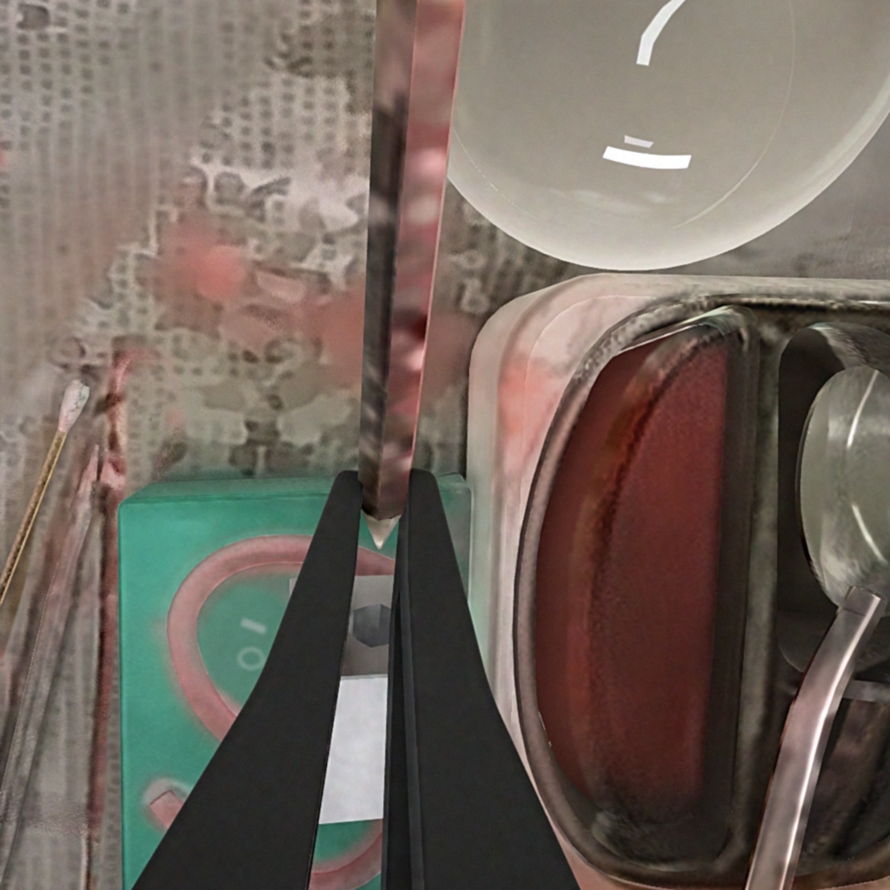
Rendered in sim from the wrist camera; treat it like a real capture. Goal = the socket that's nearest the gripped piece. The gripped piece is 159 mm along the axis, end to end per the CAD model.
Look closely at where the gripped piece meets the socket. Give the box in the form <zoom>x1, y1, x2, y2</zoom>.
<zoom>220, 330, 580, 690</zoom>
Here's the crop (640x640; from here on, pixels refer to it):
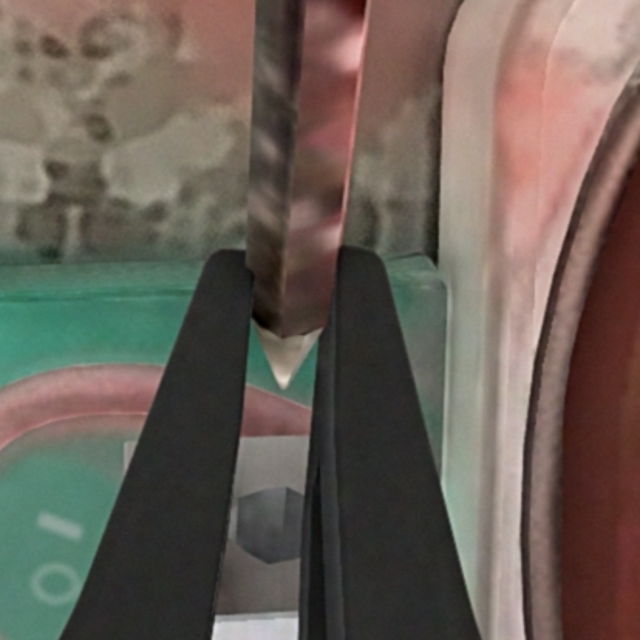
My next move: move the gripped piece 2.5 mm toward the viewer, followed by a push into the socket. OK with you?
Not yet. Tilt the gripped piece's tail end 14° away from the viewer, pivoting on its leading end. Then make that move, and guide it straight in.
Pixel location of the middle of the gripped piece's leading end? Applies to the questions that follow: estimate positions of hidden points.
[283, 385]
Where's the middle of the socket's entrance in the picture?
[277, 524]
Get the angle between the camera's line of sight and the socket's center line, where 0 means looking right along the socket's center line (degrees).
42
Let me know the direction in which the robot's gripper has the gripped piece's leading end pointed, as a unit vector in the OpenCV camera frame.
[-0.11, 0.65, 0.75]
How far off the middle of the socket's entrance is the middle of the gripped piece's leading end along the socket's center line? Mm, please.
14.2 mm
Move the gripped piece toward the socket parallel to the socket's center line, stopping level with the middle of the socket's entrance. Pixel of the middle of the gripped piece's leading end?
[273, 502]
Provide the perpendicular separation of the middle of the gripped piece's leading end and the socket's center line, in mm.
2.6
